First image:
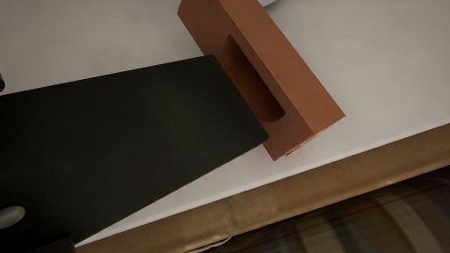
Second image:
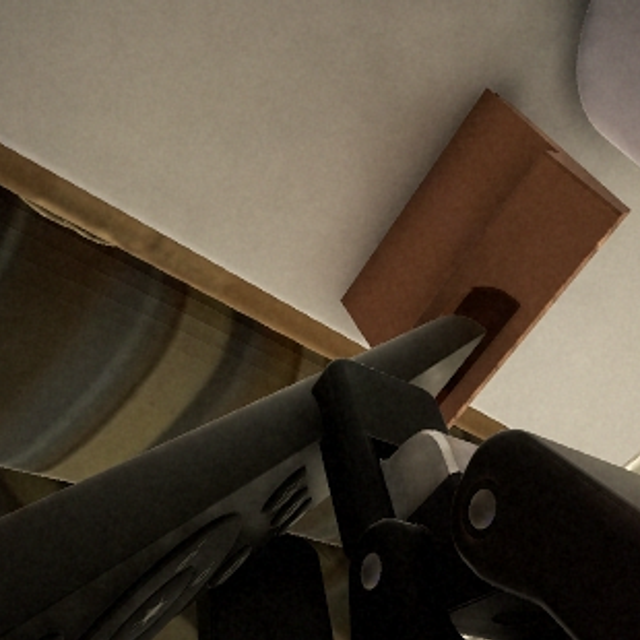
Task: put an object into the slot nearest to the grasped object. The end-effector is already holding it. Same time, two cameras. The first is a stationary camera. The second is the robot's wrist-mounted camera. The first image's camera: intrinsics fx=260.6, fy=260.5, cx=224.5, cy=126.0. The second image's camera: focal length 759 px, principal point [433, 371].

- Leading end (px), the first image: [233, 103]
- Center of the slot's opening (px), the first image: [246, 83]
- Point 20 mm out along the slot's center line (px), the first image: [208, 95]
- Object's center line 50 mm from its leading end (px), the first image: [94, 154]
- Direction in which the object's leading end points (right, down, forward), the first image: [0.75, -0.32, 0.59]
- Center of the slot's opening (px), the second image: [455, 341]
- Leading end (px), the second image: [426, 367]
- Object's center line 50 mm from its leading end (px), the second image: [337, 421]
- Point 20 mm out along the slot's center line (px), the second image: [430, 357]
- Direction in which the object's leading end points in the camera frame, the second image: [0.35, -0.22, 0.91]
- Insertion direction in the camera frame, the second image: [0.33, -0.23, 0.92]
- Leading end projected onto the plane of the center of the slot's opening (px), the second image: [441, 357]
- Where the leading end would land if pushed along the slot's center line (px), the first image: [254, 96]

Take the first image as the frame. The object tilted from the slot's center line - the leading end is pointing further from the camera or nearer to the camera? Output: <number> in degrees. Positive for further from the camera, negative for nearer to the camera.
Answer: -1

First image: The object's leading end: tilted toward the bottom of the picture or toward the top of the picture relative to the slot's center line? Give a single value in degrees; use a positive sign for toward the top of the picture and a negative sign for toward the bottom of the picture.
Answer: +1

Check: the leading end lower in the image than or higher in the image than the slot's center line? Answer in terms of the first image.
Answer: Lower

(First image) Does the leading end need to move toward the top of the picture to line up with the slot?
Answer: Yes

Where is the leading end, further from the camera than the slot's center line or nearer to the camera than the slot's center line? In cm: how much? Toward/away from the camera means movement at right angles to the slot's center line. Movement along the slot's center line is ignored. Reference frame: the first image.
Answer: Nearer, 0.22 cm

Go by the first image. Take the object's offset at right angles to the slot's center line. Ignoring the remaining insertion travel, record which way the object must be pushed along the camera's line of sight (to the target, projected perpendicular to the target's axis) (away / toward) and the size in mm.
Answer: Away, 2.2 mm

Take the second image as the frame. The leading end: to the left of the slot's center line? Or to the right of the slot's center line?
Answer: Left

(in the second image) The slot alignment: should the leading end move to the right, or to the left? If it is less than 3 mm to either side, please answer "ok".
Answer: Right
